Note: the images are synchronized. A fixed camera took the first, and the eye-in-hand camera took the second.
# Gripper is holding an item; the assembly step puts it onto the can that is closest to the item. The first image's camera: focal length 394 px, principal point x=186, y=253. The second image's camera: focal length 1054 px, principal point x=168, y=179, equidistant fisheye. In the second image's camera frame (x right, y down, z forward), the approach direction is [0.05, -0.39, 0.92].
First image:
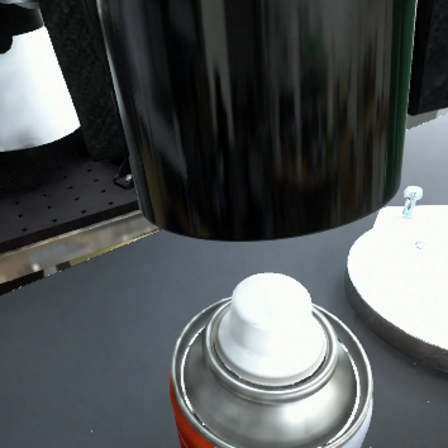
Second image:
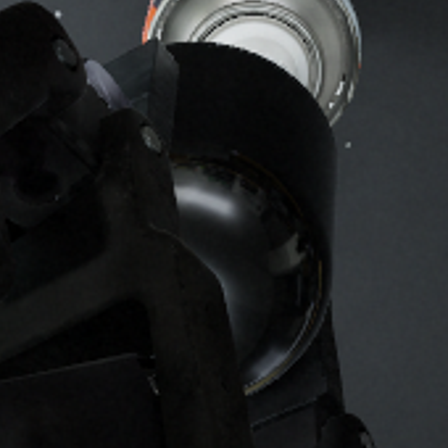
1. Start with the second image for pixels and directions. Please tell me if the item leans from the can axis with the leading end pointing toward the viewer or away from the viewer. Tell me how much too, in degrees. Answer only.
toward, 8°
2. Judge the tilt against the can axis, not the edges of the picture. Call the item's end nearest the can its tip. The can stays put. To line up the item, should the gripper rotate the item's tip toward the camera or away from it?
Rotate the tip 8° away from the camera.
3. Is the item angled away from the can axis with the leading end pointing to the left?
no
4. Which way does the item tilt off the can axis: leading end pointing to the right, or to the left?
right
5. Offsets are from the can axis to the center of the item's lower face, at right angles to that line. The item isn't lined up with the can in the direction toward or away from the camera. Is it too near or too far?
Too far
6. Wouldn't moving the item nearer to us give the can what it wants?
Yes
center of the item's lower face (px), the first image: x=260, y=182
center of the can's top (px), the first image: x=270, y=296
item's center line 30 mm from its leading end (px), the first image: x=249, y=21
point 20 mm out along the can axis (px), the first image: x=274, y=222
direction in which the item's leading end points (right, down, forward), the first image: [0.16, 0.86, 0.49]
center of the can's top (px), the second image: x=255, y=92
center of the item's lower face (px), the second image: x=202, y=165
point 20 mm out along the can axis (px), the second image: x=258, y=125
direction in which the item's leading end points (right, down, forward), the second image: [0.14, -0.51, 0.85]
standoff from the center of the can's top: 21.3 mm
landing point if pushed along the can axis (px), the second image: x=204, y=127
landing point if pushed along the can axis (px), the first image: x=258, y=258
